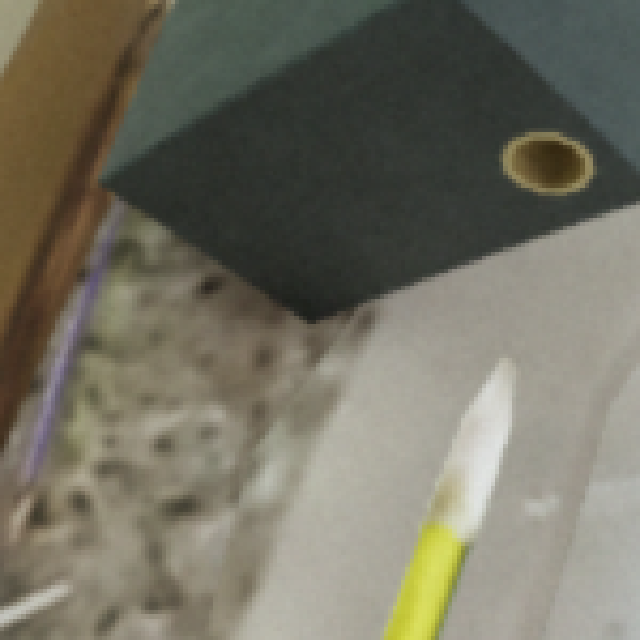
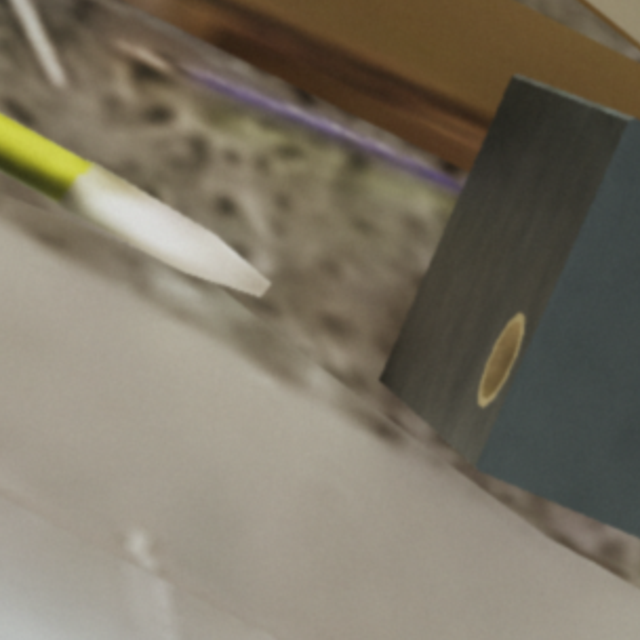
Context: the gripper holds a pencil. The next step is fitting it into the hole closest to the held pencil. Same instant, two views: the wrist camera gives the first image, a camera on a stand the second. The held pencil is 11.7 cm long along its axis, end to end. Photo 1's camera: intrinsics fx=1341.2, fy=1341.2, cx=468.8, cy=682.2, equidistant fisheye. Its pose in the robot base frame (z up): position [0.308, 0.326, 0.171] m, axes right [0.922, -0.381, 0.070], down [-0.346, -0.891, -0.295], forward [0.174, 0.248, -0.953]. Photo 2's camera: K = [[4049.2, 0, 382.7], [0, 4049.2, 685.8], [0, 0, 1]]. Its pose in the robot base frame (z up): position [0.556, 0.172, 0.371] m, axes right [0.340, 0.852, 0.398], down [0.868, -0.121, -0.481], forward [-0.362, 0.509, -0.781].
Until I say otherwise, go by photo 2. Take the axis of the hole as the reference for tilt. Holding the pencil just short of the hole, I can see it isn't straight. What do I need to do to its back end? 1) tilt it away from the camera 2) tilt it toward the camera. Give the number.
2

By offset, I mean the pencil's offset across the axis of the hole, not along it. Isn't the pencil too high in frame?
No

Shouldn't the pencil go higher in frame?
Yes

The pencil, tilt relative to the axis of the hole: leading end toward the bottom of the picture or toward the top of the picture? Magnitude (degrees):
down, 5.9°

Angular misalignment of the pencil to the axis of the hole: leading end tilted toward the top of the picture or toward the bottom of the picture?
down

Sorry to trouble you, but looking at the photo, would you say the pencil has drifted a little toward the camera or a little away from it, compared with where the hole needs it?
away

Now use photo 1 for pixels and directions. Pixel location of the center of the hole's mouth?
(548, 164)

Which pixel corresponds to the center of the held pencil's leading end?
(507, 363)

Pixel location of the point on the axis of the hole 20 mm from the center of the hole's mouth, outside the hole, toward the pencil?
(522, 293)

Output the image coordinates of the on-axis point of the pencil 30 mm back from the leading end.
(427, 591)

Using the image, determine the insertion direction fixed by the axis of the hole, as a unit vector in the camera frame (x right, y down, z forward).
[0.17, -0.94, 0.30]

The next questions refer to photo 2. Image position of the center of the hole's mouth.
(501, 360)

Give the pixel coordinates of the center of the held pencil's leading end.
(266, 290)

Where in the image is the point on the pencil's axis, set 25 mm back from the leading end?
(67, 179)

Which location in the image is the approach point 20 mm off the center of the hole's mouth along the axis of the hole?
(338, 290)

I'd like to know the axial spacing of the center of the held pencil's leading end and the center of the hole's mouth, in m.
0.0268 m

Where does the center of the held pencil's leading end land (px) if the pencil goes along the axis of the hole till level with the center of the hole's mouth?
(483, 382)

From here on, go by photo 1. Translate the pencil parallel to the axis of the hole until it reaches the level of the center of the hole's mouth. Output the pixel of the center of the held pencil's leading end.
(541, 187)

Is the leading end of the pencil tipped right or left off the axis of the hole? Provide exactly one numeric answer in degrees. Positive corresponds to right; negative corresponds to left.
7.3

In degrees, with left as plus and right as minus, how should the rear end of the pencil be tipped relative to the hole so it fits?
-7.3°
